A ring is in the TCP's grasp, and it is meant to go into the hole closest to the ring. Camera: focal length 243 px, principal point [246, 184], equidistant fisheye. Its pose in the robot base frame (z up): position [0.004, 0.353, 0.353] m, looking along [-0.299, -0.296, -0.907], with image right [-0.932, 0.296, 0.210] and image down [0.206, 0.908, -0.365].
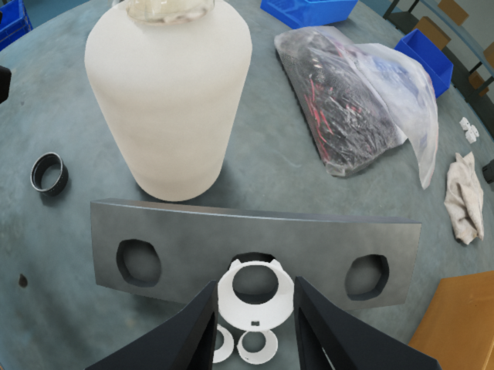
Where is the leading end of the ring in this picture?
[255, 285]
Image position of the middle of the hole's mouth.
[253, 278]
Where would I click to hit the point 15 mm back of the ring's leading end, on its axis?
[255, 297]
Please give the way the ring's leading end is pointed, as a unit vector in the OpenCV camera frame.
[0.02, -0.01, 1.00]
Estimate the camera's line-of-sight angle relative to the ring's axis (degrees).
24°
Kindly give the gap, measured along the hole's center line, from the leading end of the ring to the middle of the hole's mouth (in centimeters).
2.2 cm
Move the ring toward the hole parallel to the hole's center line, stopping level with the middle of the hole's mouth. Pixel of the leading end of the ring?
[255, 270]
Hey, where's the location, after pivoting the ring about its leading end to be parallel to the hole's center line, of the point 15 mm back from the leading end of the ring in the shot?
[255, 298]
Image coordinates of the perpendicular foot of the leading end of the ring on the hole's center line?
[253, 293]
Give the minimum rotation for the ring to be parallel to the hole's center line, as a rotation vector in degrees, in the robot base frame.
[-1, 1, 0]
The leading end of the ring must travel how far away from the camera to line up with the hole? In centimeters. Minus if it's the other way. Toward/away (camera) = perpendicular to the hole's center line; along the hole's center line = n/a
0.5
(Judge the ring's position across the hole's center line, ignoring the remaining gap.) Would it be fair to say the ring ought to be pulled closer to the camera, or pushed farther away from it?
pushed
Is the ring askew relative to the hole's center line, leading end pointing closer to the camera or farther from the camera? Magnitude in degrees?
farther, 2°
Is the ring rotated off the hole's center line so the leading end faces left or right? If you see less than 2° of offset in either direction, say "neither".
neither
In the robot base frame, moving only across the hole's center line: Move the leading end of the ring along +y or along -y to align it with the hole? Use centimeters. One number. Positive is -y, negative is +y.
-0.5
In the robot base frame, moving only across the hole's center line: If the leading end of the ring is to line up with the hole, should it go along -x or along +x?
+x
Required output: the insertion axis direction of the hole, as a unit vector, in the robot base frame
[-0.33, -0.32, -0.89]
